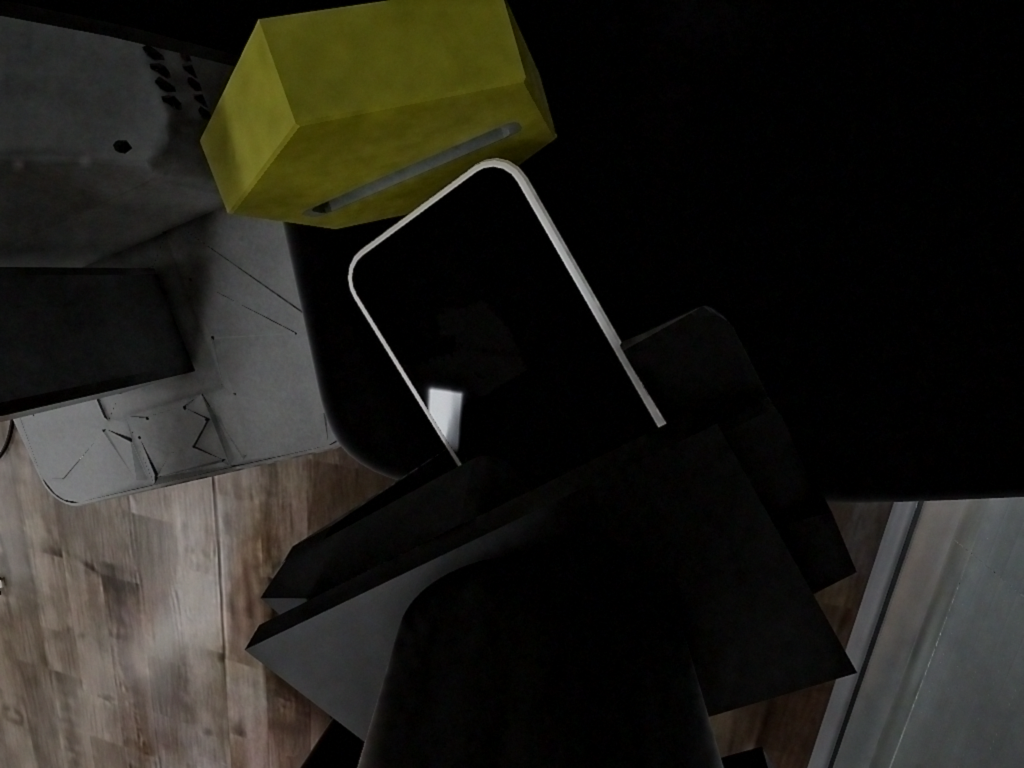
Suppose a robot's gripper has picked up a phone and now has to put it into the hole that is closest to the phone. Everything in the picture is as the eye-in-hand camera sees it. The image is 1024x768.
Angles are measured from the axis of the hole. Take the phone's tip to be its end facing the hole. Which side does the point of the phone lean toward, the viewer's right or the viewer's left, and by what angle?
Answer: The viewer's left, 13°
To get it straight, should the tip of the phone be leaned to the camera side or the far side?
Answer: Lean it 5° to the camera side.
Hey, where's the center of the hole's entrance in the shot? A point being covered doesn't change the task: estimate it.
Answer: [406, 173]
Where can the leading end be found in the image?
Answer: [418, 209]
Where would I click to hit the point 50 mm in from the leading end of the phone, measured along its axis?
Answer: [488, 327]
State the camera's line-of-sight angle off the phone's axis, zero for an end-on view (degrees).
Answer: 73°
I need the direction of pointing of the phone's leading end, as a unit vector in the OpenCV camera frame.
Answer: [-0.51, -0.86, -0.08]
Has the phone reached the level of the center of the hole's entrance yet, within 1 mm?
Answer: No
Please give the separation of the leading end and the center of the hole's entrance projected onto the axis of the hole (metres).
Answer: 0.0130 m
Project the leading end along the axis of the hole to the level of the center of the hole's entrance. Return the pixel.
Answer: [406, 174]
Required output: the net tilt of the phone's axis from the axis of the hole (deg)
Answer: 14°
